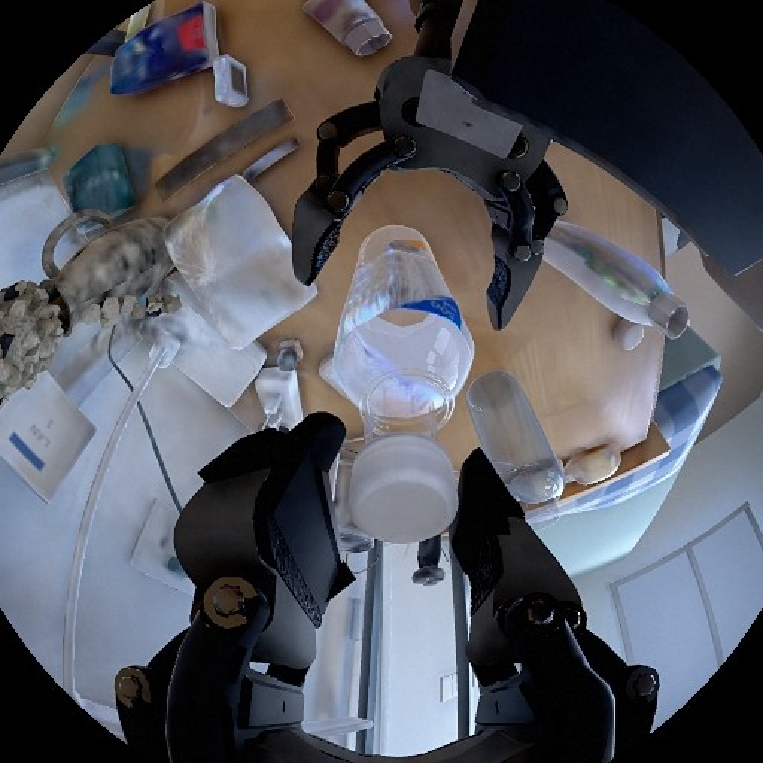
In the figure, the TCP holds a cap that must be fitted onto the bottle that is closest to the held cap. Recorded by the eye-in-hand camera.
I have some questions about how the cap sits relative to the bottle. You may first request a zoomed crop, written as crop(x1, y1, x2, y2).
crop(290, 380, 480, 570)
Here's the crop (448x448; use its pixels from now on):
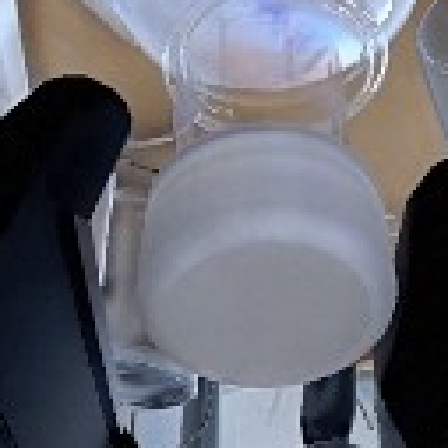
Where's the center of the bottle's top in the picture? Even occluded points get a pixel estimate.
(262, 145)
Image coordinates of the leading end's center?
(264, 217)
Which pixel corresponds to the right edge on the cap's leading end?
(381, 210)
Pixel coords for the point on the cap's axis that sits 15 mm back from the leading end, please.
(266, 303)
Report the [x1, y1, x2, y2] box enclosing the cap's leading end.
[146, 119, 381, 296]
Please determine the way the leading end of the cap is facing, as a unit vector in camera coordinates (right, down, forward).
[0.04, -0.40, 0.91]
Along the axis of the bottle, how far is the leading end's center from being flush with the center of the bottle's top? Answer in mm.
10 mm
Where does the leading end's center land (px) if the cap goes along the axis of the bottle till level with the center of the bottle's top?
(262, 157)
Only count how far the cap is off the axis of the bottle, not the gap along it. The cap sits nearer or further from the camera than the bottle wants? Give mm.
Further, 3 mm.
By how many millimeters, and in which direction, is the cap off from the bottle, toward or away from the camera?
3 mm away from the camera
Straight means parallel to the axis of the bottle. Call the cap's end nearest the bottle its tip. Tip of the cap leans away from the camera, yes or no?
Yes
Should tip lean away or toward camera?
toward
